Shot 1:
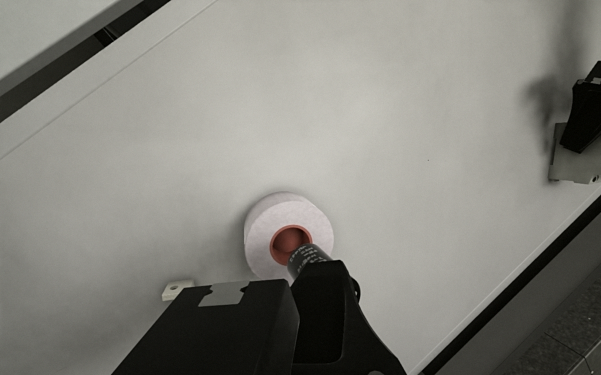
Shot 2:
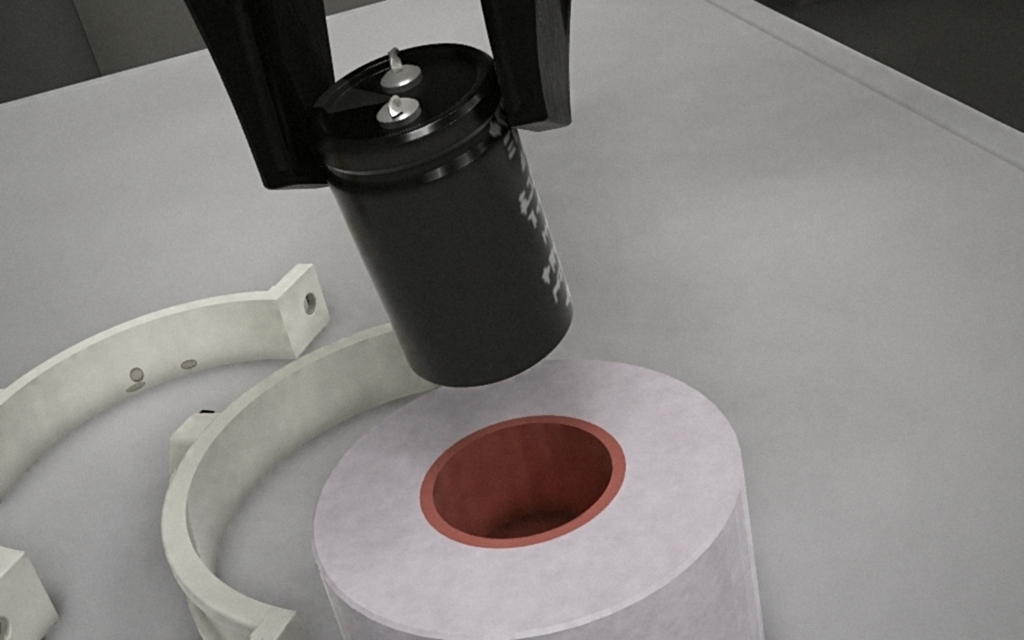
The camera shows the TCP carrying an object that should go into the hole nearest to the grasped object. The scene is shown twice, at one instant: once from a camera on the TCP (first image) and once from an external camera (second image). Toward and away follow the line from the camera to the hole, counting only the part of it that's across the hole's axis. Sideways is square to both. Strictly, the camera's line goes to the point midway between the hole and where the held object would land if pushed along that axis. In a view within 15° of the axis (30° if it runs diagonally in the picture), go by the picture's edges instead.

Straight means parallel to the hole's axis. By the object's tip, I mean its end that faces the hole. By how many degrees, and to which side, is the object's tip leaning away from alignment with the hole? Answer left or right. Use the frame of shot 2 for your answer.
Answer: 6 degrees, right
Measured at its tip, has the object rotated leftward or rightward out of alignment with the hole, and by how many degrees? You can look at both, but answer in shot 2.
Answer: Rightward, 6°
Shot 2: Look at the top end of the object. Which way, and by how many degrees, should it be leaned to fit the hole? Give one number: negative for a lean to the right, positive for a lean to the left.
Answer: -6°
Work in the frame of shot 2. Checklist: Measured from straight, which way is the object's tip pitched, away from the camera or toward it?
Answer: The tip is pitched 7° away from the camera.
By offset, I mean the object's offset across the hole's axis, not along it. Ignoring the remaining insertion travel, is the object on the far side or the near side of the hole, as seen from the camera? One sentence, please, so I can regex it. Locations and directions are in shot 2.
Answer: It is on the near side.
